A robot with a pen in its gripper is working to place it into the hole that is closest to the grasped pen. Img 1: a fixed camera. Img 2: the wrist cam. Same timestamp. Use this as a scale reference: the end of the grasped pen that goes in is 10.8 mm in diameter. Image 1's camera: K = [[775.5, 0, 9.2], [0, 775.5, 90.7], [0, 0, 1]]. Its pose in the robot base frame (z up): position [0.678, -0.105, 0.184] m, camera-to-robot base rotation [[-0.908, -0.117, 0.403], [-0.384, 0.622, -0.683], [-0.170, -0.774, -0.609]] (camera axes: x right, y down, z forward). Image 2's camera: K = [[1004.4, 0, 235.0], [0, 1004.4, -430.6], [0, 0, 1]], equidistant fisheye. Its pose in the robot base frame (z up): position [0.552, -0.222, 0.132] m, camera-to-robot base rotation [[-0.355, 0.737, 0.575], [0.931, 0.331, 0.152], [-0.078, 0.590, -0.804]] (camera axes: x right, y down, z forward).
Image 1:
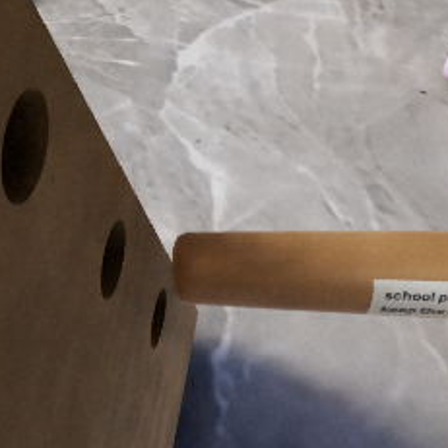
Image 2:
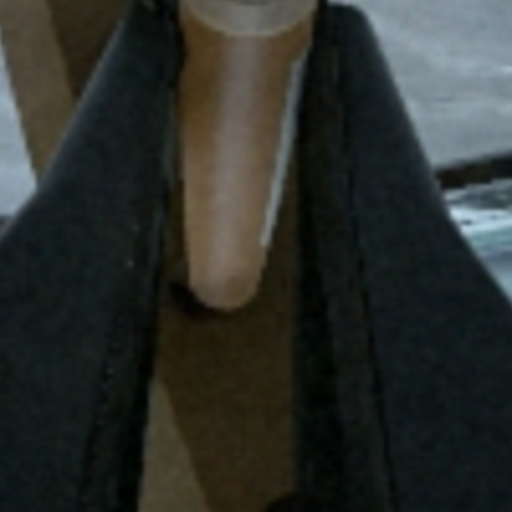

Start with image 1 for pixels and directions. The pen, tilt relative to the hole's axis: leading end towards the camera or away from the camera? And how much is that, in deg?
Towards, 17.8°

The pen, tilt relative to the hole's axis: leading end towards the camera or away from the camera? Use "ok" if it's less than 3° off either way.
Towards

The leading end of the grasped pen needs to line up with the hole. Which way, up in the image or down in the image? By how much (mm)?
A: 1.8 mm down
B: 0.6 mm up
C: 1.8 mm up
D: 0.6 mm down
D

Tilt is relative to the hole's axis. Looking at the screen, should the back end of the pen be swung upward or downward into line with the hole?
downward

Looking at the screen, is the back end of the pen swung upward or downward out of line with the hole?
upward

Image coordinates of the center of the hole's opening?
(113,259)

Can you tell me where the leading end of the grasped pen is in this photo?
(174,267)

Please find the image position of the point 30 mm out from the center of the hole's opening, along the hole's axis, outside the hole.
(342,308)

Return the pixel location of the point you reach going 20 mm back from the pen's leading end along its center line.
(324,271)

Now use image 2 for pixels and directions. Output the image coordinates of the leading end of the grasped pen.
(223,283)

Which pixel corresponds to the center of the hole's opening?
(205,288)

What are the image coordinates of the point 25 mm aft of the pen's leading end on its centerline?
(230,218)

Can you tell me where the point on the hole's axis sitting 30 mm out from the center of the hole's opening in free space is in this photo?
(283,249)

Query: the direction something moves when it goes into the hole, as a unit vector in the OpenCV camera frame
[-0.36, 0.74, 0.58]

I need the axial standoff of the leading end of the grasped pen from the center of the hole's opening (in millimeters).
8.7 mm

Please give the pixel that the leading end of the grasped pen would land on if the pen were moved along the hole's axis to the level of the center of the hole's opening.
(204,292)

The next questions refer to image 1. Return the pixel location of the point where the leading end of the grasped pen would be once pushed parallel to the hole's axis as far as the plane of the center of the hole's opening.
(113,254)

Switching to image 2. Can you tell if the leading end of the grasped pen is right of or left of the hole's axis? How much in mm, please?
Left, 0.2 mm
